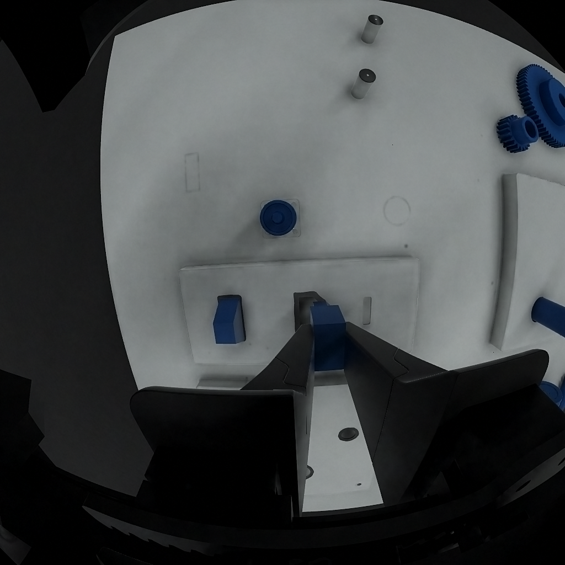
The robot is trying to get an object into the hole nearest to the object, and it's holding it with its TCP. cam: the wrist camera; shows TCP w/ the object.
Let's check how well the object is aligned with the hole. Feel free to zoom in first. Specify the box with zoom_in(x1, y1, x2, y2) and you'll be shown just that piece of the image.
zoom_in(270, 270, 370, 370)
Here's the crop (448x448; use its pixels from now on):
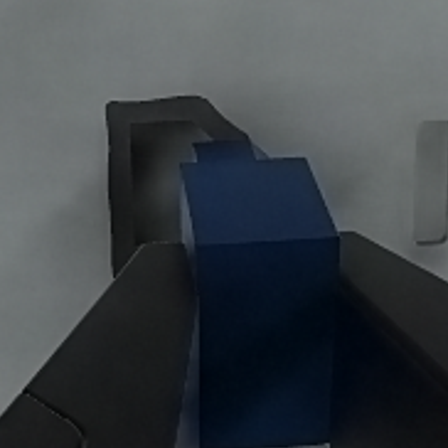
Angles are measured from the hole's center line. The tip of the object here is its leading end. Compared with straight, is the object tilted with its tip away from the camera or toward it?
It's tilted with its tip toward the camera.
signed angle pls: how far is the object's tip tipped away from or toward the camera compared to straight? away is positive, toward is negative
-5°
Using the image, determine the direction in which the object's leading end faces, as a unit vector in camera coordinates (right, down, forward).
[0.02, -0.32, 0.95]
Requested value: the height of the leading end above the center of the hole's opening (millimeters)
1.0 mm
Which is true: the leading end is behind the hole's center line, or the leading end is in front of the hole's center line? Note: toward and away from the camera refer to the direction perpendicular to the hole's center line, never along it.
behind
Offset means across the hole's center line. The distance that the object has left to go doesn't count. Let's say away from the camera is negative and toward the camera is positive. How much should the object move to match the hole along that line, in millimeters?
+1.9 mm
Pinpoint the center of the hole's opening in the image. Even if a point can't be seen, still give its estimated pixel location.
(180, 204)
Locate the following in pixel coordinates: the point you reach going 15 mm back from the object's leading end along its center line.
(249, 283)
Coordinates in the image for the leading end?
(231, 213)
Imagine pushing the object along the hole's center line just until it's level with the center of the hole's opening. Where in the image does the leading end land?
(230, 210)
